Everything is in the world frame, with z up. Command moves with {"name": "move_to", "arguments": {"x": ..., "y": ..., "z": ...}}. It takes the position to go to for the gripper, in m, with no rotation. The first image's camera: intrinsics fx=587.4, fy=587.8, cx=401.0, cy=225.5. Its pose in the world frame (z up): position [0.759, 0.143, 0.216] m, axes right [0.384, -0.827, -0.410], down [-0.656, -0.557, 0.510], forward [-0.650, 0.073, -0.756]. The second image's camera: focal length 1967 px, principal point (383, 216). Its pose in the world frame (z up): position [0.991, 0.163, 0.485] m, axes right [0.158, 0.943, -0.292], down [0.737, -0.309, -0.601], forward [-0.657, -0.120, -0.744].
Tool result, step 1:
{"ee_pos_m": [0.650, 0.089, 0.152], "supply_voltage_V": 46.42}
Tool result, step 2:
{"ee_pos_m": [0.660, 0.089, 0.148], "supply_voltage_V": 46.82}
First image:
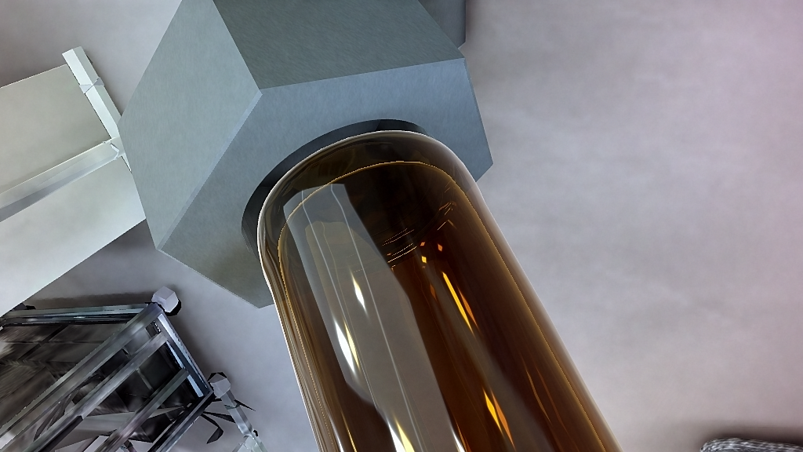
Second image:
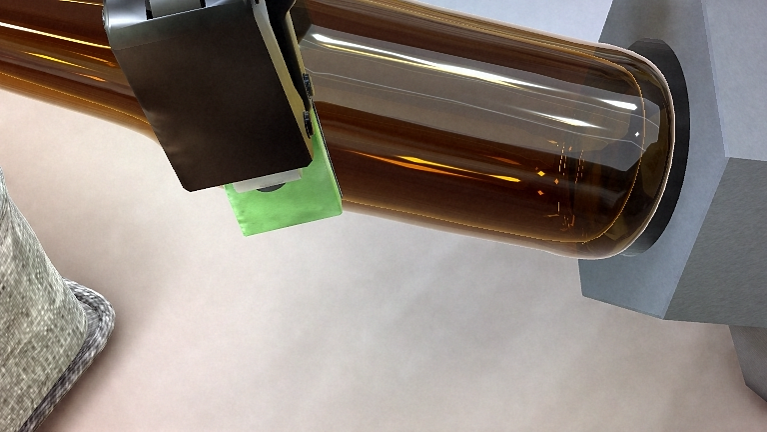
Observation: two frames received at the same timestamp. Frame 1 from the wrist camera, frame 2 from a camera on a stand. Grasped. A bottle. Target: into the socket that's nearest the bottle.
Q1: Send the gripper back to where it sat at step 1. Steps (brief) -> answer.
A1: Now at [0.660, 0.089, 0.148]
Move by [-0.010, 0.000, 0.004]
x: 0.660 - 0.010 = 0.650
y: 0.089 + 0.000 = 0.089
z: 0.148 + 0.004 = 0.152
Final answer: {"name": "move_to", "arguments": {"x": 0.650, "y": 0.089, "z": 0.152}}
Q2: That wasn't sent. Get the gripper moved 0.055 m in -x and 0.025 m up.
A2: {"name": "move_to", "arguments": {"x": 0.605, "y": 0.089, "z": 0.173}}
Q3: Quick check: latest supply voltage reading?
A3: 46.82 V
